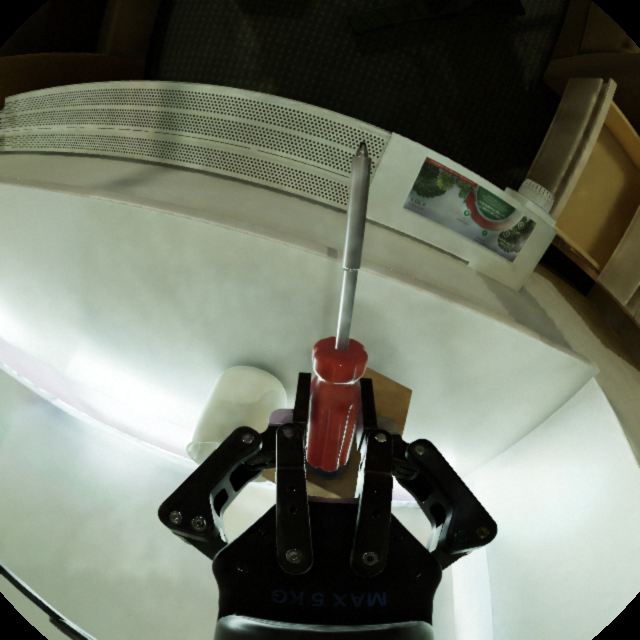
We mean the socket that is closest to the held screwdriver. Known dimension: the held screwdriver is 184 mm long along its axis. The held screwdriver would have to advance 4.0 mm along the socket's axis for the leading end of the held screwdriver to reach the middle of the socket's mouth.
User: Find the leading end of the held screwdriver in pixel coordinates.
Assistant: [326, 456]
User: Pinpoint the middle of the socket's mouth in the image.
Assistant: [325, 456]
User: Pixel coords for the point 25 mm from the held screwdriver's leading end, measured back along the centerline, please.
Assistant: [330, 432]
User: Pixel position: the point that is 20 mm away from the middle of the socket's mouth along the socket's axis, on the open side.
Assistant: [335, 444]
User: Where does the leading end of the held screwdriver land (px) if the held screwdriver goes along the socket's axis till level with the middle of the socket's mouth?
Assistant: [324, 458]
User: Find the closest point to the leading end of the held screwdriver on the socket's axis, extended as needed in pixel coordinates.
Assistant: [327, 453]
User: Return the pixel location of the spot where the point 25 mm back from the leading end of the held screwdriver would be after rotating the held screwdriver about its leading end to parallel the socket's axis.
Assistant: [339, 440]
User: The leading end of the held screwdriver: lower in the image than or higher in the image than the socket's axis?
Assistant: Lower
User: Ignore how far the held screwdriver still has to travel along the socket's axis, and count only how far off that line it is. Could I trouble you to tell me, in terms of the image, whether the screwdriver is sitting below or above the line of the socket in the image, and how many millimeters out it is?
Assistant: Below, 1.9 mm
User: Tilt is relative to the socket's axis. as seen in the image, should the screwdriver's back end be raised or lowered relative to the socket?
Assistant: it should be lowered.
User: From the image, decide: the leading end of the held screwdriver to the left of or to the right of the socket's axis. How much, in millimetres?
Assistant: 0.4 mm left
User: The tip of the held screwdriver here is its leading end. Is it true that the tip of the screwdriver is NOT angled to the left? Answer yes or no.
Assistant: yes
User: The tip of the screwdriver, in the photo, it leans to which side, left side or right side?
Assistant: right
